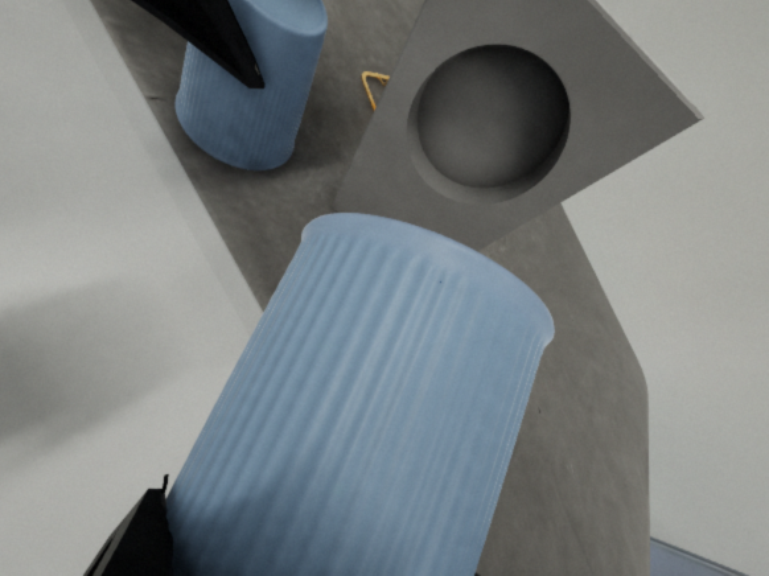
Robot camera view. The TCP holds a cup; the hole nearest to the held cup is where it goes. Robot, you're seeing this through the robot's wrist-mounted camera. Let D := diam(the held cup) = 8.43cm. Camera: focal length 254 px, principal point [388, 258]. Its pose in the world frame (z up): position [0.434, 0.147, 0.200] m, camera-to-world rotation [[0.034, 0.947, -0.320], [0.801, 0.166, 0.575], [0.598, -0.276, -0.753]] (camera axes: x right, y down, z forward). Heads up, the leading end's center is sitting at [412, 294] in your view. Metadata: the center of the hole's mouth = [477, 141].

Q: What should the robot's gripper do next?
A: Swing the cup's rear end 11° toward the viewer, pivoting on its leading end. Move the cup 6.3 mm toward the viewer. Then push it straight in.

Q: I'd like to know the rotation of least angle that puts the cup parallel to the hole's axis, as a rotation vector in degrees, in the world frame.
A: [-5, -8, -6]

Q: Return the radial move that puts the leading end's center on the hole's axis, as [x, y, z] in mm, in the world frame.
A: [-1.8, -2.9, 5.3]

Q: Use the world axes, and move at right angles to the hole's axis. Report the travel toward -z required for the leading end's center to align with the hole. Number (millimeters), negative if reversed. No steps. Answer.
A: -5.3
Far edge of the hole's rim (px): [452, 199]
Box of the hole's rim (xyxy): [406, 44, 570, 204]
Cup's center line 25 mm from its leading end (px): [382, 365]
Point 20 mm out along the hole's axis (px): [470, 159]
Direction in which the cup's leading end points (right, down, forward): [0.41, -0.81, 0.41]
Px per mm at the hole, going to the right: 1.8
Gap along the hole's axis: 105.6 mm
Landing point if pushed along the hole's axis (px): [473, 151]
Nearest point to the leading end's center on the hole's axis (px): [416, 286]
